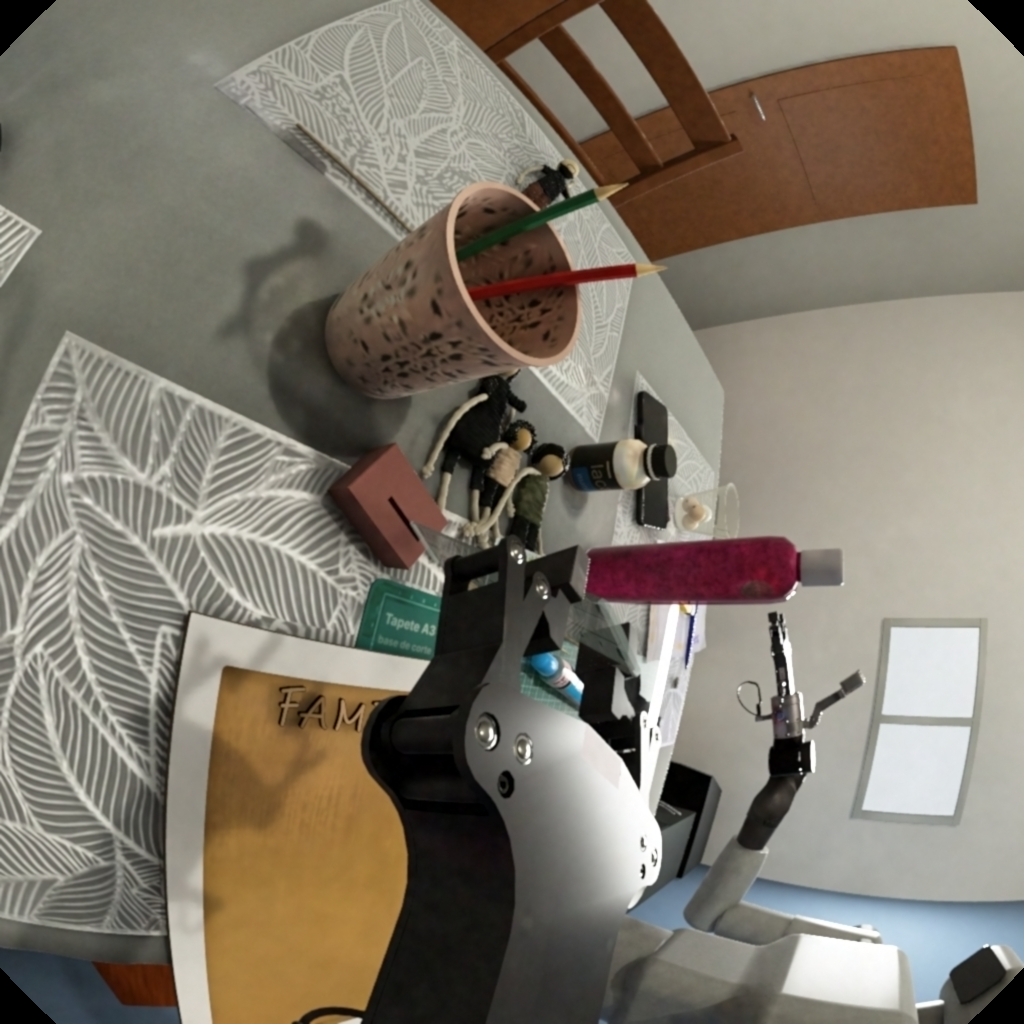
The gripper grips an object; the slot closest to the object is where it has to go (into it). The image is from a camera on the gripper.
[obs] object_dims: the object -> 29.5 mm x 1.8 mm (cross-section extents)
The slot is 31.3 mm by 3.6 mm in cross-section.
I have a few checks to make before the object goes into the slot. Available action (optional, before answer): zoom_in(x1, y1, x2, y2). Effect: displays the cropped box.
zoom_in(330, 400, 620, 690)
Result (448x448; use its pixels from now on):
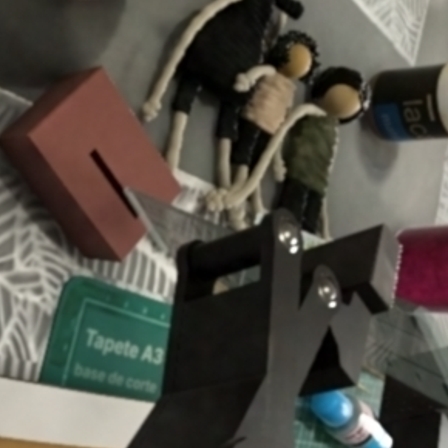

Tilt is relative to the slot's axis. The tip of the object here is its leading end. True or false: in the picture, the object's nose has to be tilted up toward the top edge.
False

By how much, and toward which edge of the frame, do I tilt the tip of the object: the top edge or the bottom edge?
8° toward the bottom edge

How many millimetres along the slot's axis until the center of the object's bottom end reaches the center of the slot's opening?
2.7 mm

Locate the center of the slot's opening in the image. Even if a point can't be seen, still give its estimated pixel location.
(115, 184)

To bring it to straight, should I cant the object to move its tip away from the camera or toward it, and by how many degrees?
Tip toward the camera, 19°

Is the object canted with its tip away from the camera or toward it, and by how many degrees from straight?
Tip away from the camera, 19°

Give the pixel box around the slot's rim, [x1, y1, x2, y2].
[88, 147, 141, 219]

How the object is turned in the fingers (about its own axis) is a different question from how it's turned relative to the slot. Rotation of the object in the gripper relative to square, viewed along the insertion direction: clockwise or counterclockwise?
Clockwise

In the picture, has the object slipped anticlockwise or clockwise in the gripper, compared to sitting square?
clockwise

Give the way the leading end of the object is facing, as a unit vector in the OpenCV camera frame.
[-0.48, -0.11, 0.87]

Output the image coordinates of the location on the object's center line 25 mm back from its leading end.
(167, 232)

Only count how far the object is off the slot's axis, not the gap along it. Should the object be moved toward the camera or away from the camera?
toward the camera

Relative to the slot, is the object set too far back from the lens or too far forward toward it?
Too far back from the lens, 11.2 mm.

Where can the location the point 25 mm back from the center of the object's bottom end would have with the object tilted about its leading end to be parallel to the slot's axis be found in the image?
(188, 221)

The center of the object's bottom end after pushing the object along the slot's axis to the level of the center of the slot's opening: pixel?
(139, 219)

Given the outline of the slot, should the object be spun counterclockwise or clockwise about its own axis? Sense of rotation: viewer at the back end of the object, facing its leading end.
Counterclockwise

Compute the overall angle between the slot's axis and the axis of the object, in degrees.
21°
